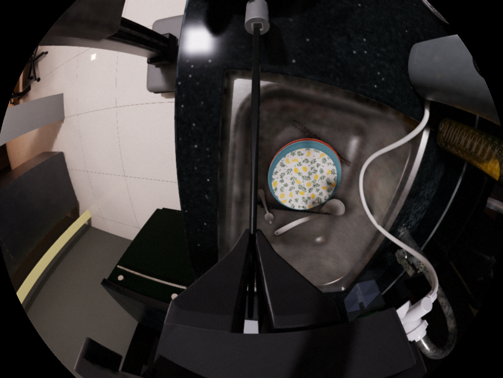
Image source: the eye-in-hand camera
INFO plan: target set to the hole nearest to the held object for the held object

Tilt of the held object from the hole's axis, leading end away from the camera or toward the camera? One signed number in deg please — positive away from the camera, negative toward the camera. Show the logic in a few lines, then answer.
If it were straight, the held object would be seen about 35° from end-on
It's seen about 33° from end-on
Its tail end leans 35 - 33 = 2° toward the camera, so its leading end points away from the camera
So: +2

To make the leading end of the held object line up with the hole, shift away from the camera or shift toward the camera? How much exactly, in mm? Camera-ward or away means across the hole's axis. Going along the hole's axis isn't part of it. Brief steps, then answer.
Leading end at (256, 29), hole at (257, 26)
Gap along the axis ≈ 11.5 mm
Pushed straight in, it lands at (256, 23)
Its miss has a component of 2.9 px toward the camera
Scale that way ≈ 0.72 px/mm
Offset = 2.9 / 0.72 = 4.0 mm
So: 4.0 mm away

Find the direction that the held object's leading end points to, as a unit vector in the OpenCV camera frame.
[0.02, -1.00, 0.09]

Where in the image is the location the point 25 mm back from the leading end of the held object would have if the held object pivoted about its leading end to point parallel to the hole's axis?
(256, 43)
